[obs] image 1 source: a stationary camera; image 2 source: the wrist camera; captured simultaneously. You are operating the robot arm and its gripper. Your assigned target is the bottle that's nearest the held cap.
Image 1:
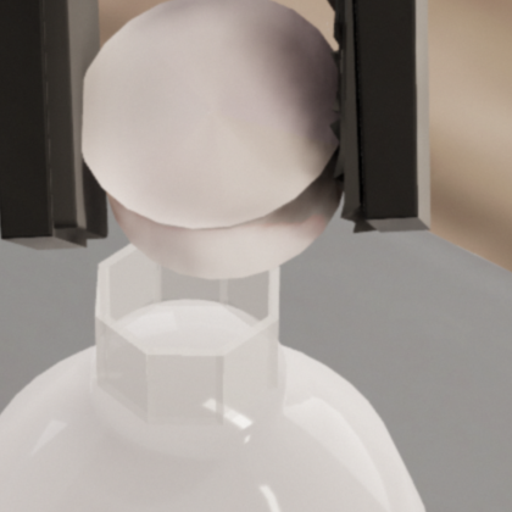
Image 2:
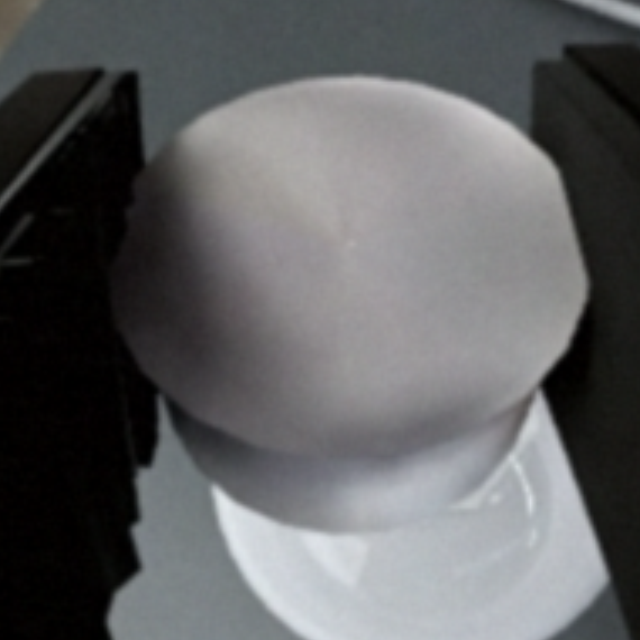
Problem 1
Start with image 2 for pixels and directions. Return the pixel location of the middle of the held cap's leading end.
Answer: (348, 361)
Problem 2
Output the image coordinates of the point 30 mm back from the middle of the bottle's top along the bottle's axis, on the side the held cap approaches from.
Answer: (404, 324)
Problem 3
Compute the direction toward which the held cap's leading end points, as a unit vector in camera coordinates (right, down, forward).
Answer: [0.06, 0.68, 0.73]
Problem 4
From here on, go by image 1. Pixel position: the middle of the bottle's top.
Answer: (187, 291)
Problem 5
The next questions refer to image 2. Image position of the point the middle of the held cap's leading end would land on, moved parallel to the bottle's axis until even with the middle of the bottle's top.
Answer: (369, 405)
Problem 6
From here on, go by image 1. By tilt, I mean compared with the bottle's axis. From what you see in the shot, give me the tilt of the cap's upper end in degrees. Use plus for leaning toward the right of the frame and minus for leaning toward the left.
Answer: -7.2°
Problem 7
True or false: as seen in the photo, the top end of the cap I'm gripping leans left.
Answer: True
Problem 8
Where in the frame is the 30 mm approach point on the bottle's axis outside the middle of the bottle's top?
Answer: (186, 122)
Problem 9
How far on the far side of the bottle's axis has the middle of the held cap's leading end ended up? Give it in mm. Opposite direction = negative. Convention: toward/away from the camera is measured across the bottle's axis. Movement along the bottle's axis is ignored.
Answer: 0
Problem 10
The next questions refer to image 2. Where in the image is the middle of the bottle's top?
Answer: (418, 396)
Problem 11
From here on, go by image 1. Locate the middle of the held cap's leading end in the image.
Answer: (226, 172)
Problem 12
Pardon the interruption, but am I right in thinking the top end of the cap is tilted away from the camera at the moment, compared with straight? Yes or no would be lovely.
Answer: No
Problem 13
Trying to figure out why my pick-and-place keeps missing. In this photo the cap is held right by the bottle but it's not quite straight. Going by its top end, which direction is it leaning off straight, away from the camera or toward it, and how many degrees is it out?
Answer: Toward the camera, 18.7°
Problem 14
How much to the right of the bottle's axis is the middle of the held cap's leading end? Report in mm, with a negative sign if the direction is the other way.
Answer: 5
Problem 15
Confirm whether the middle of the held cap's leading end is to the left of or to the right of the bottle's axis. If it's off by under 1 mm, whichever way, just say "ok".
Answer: Right
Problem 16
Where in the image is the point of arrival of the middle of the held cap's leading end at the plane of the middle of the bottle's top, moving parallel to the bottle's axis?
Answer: (226, 290)
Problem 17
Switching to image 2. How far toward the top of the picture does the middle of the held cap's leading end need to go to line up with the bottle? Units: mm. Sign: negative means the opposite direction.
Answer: 1
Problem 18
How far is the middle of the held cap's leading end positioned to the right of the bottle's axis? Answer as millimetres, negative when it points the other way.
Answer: -5
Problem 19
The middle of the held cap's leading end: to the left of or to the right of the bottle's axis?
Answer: Left
